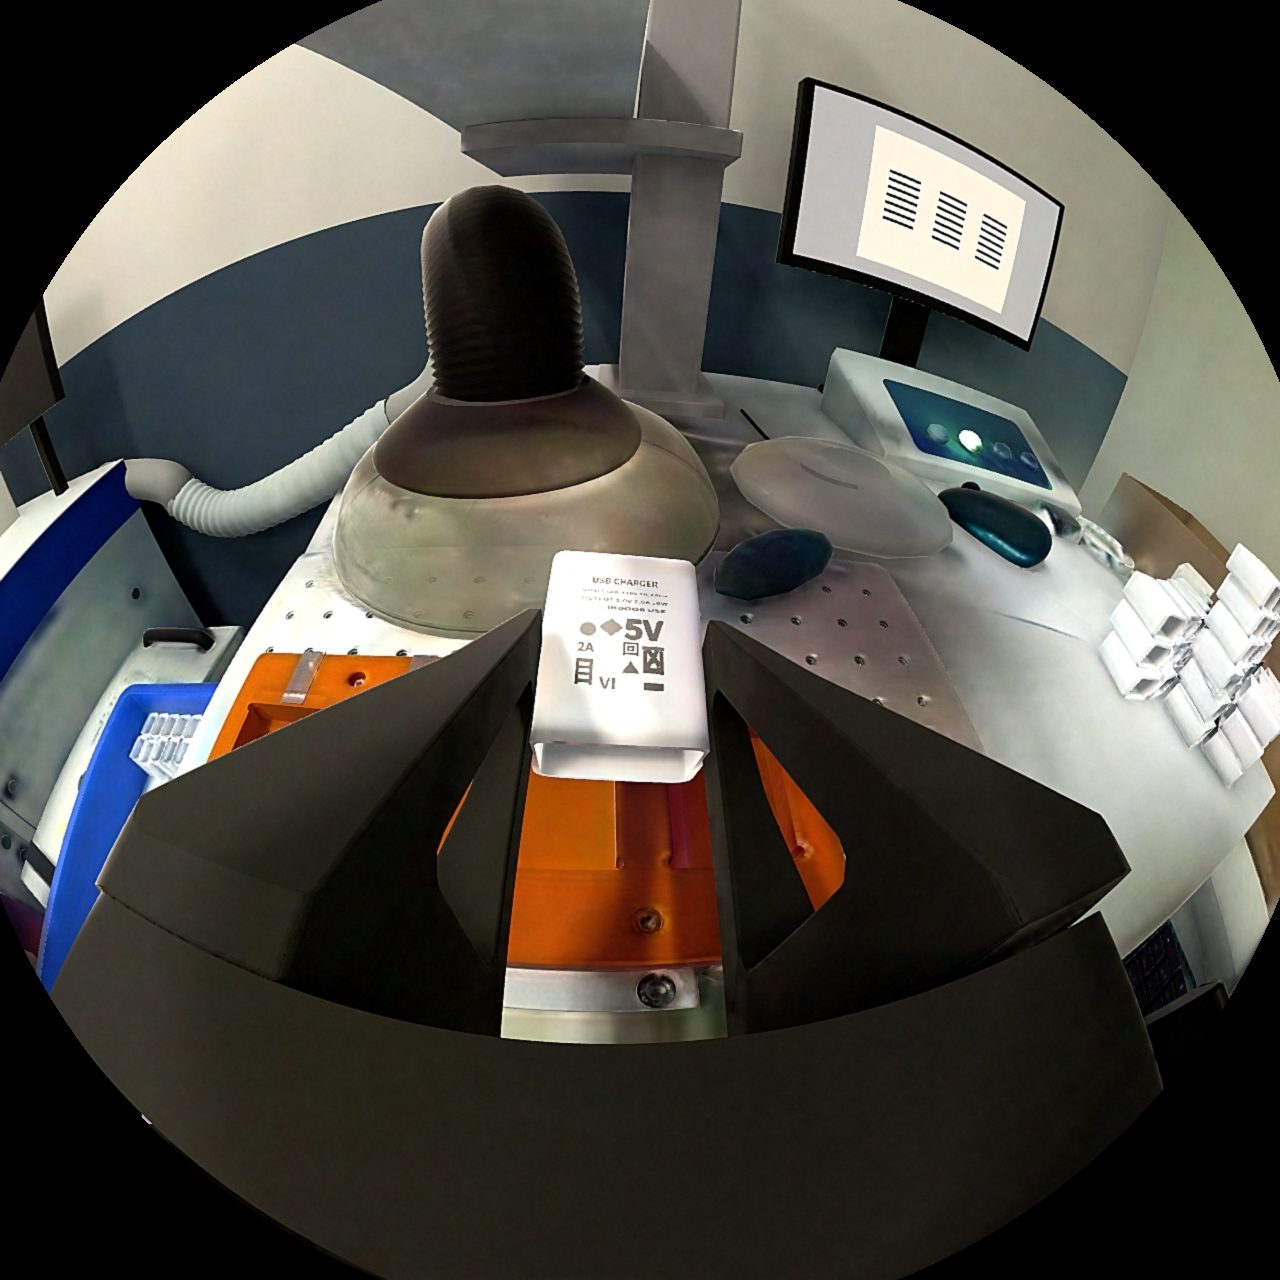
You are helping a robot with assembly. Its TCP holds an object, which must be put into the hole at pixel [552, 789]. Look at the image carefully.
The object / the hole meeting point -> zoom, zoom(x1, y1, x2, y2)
zoom(380, 450, 870, 940)
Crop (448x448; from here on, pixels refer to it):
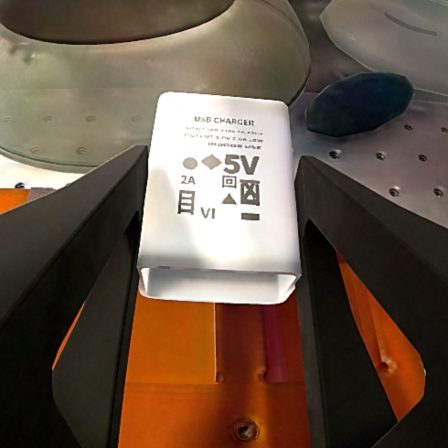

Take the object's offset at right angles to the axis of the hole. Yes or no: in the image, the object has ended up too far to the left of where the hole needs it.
No

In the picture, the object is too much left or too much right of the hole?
Too much right
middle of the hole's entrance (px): [157, 310]
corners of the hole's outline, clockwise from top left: [106, 245], [218, 248], [222, 384], [87, 379]

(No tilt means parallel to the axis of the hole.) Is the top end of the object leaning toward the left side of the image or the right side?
Right side

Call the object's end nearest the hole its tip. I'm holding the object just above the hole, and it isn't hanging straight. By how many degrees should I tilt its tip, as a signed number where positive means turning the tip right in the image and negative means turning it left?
2°
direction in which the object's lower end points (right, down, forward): [-0.12, 0.53, 0.84]

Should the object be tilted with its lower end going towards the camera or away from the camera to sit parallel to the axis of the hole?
towards

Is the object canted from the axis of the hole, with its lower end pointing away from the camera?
yes

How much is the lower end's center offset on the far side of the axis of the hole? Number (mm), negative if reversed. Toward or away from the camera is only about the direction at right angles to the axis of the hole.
10.0

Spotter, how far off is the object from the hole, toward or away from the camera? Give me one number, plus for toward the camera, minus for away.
-10.0 mm

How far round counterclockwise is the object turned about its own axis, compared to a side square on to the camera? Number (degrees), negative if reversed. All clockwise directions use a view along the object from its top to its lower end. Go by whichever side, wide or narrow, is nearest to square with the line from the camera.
7

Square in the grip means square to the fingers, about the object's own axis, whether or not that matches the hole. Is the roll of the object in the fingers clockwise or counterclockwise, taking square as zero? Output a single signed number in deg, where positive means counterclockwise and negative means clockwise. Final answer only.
0
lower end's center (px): [214, 217]
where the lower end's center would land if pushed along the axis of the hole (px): [212, 279]

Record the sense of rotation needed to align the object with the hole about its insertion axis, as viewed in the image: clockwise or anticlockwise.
anticlockwise

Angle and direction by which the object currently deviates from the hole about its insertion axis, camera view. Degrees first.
2° clockwise
